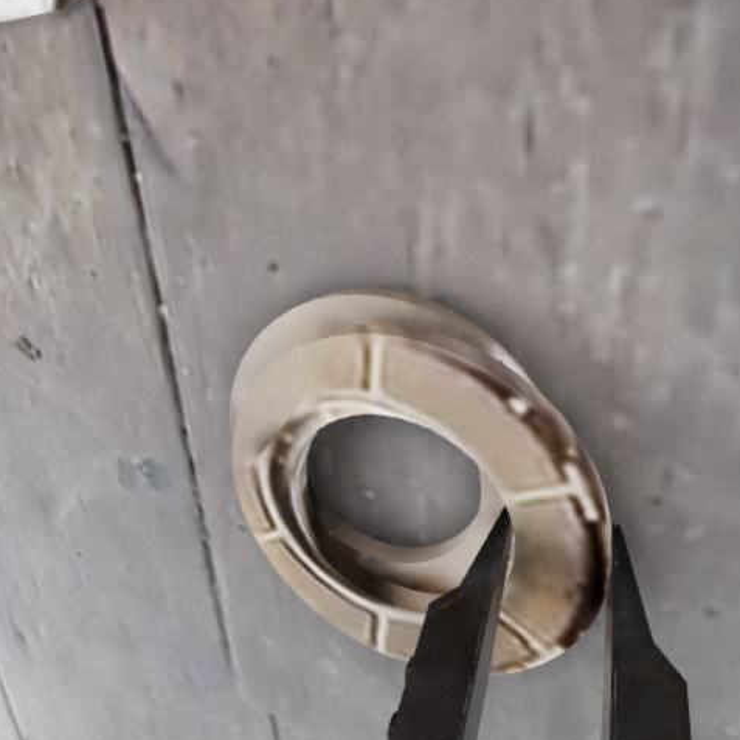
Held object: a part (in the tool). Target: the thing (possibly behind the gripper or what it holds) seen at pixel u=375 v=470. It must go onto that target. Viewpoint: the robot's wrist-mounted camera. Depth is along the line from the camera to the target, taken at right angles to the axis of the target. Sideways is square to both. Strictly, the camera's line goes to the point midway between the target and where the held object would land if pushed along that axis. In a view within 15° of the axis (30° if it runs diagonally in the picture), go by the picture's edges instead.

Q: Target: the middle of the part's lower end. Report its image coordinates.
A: [404, 502]
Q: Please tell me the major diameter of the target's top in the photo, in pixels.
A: 372
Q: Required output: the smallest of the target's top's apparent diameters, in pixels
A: 286
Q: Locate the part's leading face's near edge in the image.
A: [505, 364]
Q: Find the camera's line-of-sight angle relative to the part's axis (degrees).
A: 45
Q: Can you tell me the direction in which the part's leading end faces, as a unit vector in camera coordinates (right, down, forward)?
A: [0.38, -0.32, 0.87]
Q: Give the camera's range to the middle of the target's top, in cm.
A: 15.2 cm
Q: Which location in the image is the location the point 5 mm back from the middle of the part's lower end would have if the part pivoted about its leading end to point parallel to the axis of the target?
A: [397, 513]
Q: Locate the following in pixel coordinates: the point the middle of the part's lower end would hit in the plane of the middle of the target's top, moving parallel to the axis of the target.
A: [410, 492]
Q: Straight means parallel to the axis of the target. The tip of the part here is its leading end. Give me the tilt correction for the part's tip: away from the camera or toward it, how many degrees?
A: Away from the camera, 2°
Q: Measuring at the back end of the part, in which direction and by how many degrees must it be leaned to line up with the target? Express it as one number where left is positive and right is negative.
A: +2°
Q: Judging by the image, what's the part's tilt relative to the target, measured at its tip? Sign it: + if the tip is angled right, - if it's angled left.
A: -2°
